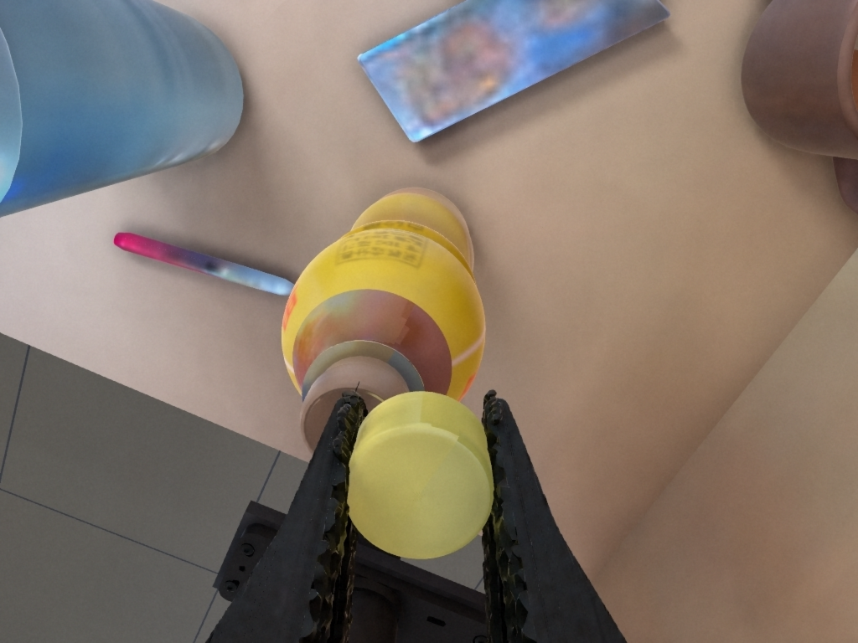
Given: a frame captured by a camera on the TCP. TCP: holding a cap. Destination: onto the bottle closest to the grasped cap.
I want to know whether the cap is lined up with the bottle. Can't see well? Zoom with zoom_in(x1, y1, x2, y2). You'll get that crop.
zoom_in(210, 233, 620, 643)
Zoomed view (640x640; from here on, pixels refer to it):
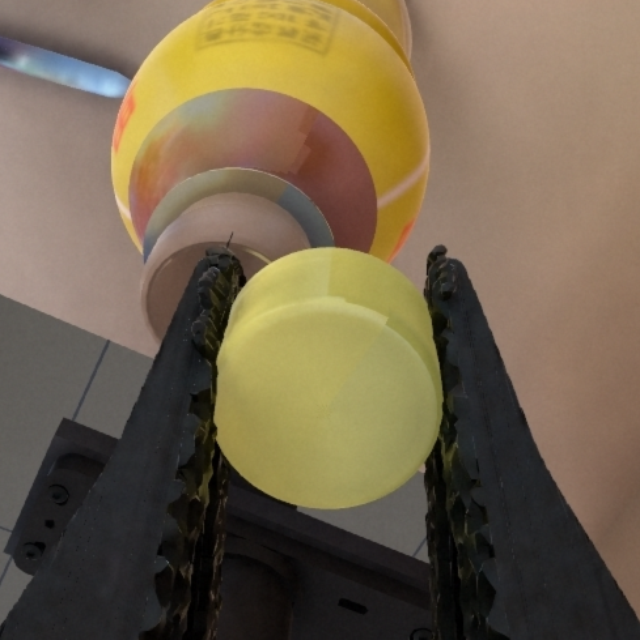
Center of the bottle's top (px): (222, 310)
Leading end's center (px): (330, 346)
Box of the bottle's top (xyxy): [140, 237, 304, 378]
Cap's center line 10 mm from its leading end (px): (327, 382)
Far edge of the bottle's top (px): (209, 377)
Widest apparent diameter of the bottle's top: 166 px
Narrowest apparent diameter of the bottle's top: 140 px
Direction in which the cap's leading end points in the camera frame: [0.03, -0.24, 0.97]
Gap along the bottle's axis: 7 mm
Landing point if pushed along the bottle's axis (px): (333, 318)
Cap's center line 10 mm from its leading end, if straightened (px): (326, 390)

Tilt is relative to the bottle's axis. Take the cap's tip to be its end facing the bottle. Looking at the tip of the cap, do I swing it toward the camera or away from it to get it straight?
Toward

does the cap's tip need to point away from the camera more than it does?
no

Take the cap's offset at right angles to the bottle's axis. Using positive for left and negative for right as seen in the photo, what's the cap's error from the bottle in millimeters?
-17 mm

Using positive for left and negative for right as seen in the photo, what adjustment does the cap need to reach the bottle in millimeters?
+17 mm
